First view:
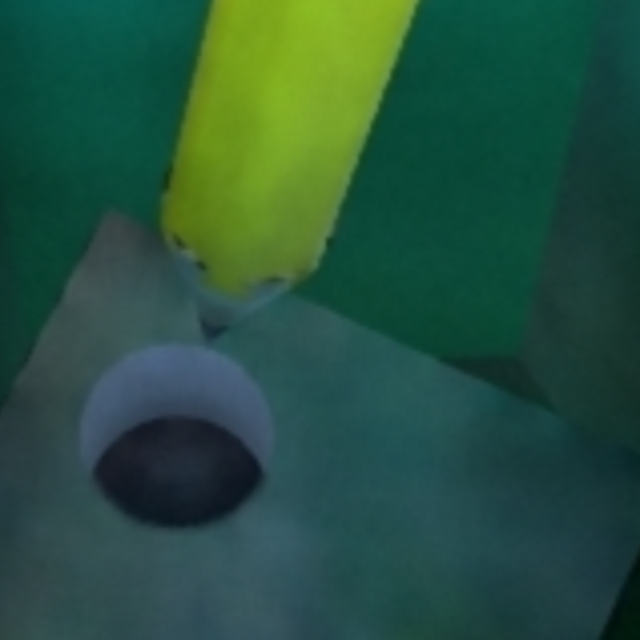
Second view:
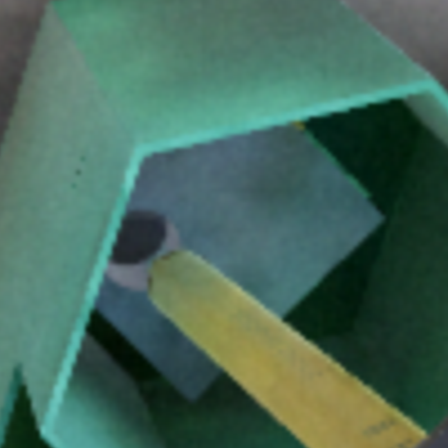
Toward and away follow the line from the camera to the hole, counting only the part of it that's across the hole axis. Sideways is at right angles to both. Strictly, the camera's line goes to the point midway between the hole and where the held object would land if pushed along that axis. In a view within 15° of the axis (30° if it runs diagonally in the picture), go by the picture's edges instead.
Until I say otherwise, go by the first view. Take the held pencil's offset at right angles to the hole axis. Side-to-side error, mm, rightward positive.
1.7 mm
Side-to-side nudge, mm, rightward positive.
-1.7 mm
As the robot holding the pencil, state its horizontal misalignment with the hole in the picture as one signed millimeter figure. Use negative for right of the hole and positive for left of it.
-1.7 mm
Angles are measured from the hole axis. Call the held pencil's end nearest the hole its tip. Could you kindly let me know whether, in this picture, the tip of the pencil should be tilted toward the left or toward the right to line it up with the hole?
The tip should be tilted toward the right.
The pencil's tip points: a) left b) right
a
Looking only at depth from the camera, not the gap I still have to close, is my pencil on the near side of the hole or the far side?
It's on the far side.
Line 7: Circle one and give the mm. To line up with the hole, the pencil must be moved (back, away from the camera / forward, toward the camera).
Forward, toward the camera, 0.8 mm
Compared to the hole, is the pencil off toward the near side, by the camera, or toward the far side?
Toward the far side, 0.8 mm.
